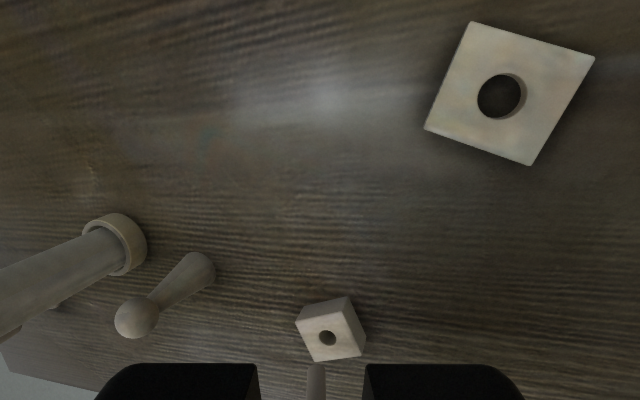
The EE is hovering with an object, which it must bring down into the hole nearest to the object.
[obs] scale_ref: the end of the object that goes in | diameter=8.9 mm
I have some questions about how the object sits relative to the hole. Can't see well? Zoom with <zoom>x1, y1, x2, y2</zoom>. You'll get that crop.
<zoom>250, 280, 370, 400</zoom>
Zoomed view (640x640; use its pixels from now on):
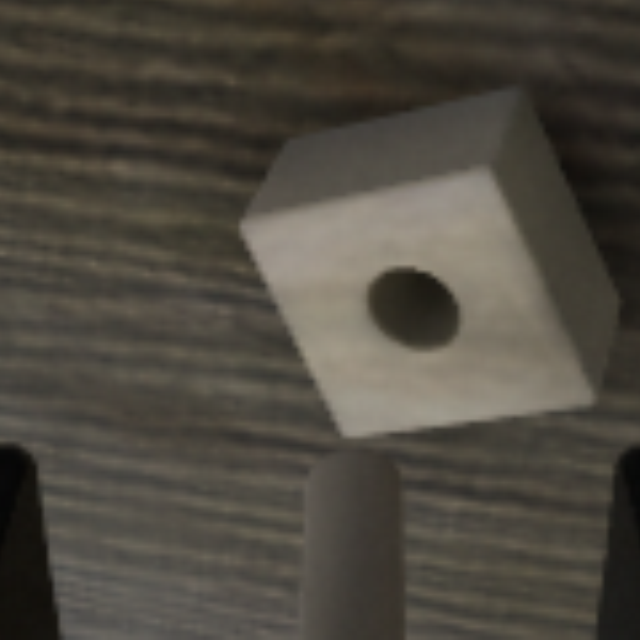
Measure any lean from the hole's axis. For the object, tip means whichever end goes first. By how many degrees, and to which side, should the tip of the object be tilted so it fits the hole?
16° to the right
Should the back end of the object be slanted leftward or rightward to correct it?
It should be slanted leftward.
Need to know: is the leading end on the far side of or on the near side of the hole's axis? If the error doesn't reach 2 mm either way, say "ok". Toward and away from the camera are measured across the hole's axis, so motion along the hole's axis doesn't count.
ok
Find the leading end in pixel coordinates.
[354, 480]
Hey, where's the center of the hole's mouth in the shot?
[413, 311]
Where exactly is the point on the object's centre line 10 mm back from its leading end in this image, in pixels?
[352, 576]
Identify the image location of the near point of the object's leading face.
[367, 444]
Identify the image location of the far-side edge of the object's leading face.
[341, 516]
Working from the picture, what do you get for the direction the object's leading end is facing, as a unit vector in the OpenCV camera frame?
[0.01, -0.33, 0.94]
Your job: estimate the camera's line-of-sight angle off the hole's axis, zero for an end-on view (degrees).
44
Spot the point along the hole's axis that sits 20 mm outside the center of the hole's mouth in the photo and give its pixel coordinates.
[354, 459]
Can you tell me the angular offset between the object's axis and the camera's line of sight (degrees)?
47
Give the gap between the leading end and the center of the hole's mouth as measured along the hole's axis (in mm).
22.7
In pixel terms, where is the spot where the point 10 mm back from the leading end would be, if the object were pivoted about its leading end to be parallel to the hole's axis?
[319, 570]
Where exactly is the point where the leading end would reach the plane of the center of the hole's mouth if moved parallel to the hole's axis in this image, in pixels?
[421, 311]
